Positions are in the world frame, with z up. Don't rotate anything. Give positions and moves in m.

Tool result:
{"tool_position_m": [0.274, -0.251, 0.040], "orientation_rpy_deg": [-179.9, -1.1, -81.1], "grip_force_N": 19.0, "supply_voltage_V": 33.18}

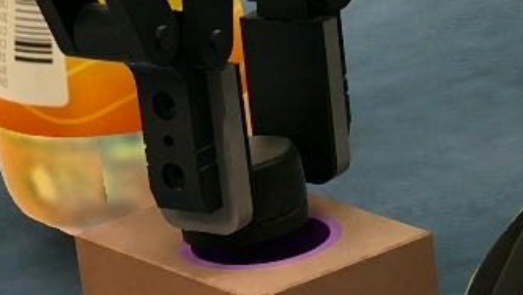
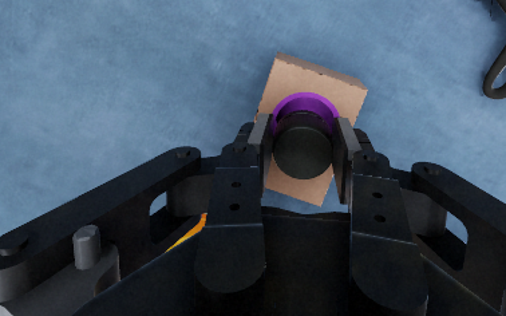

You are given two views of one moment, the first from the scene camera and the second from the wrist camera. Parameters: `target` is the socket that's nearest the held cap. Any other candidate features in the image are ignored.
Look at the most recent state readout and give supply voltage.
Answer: 33.18 V

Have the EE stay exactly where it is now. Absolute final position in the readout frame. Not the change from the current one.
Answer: [0.274, -0.251, 0.040]
